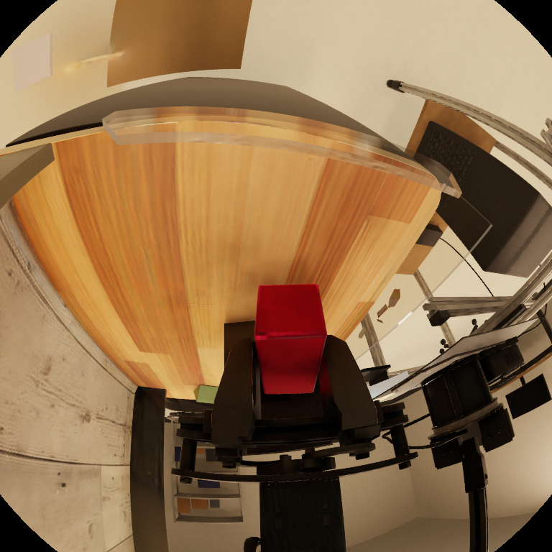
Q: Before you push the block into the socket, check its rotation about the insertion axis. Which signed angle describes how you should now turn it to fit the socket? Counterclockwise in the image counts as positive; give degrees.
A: +6°

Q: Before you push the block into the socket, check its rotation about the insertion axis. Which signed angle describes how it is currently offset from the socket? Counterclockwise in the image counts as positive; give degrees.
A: -6°

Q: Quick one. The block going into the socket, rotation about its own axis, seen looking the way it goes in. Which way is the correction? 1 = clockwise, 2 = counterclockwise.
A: 2

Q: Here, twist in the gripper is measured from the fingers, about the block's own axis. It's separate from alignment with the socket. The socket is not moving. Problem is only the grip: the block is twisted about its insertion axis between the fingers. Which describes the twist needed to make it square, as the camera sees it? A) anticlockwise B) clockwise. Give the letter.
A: A

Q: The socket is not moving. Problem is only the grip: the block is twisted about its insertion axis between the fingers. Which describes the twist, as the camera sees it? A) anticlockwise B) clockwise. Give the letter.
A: B

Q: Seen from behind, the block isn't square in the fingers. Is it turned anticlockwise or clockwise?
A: clockwise

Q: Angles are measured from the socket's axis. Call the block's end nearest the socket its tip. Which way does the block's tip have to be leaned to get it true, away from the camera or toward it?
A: Away

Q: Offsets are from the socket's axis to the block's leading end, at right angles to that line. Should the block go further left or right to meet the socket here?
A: left

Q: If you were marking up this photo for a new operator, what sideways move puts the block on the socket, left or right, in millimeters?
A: Left, 14.7 mm

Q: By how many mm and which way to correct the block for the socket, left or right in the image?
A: 14.7 mm left

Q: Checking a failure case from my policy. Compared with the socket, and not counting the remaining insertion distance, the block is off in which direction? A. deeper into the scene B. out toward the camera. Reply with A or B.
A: A

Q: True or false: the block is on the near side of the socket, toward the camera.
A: False

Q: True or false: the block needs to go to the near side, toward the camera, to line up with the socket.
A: True
